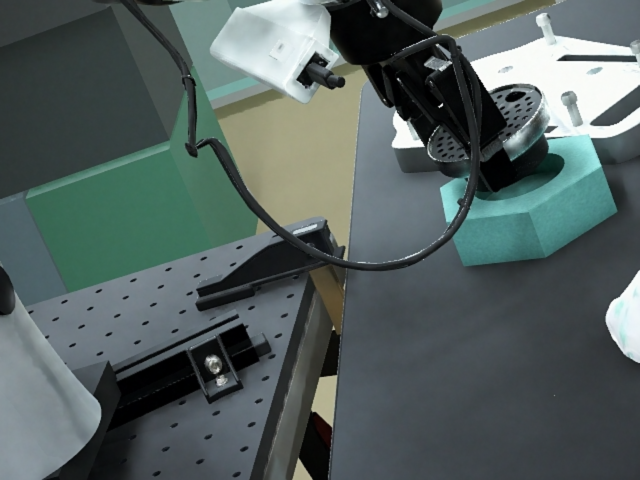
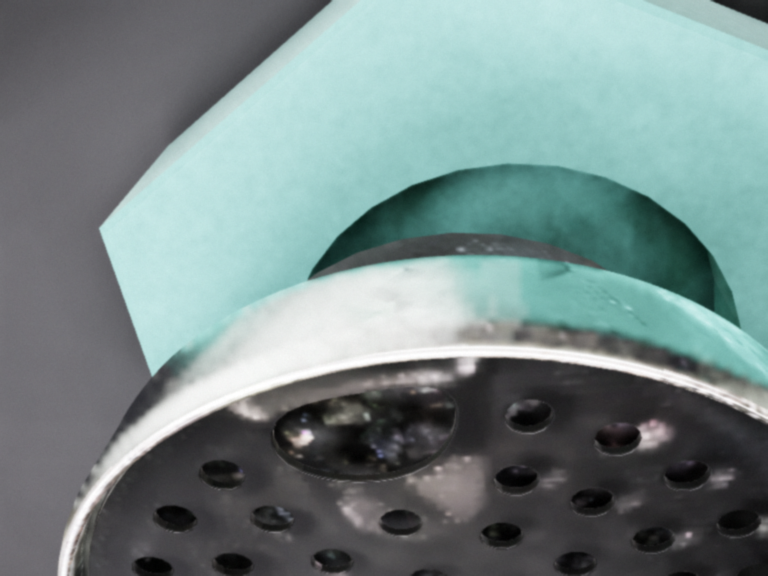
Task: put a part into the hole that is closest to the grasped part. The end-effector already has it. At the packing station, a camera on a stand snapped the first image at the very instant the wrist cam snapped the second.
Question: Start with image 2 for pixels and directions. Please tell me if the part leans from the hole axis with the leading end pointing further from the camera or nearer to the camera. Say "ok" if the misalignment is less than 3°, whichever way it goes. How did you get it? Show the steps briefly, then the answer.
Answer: Leading end at (460, 409)
20 mm back along its center line: (462, 523)
If it were straight, that would be at (460, 505)
The difference has a component of 19.7 px further from the camera
At about 6.12 px/mm, that's 19.7 / 6.12 = 3.2 mm
Its rear end leans asin(3.2 / 20) = 9° that way, so its leading end points nearer to the camera
So: nearer

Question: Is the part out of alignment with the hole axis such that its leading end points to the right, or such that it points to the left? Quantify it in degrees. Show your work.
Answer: Leading end at (460, 409)
20 mm back along its center line: (462, 523)
If it were straight, that would be at (460, 505)
The difference has a component of 0.5 px to the right
At about 8.05 px/mm, that's 0.5 / 8.05 = 0.1 mm
Its rear end leans asin(0.1 / 20) = 0° that way
So: 0°
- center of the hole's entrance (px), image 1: (518, 176)
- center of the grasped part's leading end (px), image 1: (508, 164)
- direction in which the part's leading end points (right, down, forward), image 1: [0.49, 0.77, 0.41]
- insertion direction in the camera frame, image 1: [0.36, 0.86, 0.37]
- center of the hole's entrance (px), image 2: (510, 372)
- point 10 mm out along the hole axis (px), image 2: (513, 412)
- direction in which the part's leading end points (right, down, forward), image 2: [0.05, -0.61, 0.79]
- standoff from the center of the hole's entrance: 8.4 mm
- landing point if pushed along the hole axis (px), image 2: (459, 376)
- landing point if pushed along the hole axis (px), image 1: (512, 174)

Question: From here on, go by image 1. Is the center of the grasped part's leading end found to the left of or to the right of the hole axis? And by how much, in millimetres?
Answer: 3.3 mm left

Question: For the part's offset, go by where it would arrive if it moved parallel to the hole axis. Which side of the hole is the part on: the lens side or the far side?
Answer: the far side

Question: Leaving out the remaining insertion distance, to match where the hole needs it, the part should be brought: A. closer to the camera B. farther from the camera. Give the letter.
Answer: A

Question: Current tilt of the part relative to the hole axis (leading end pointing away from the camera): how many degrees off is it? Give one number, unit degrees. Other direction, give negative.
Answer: 4
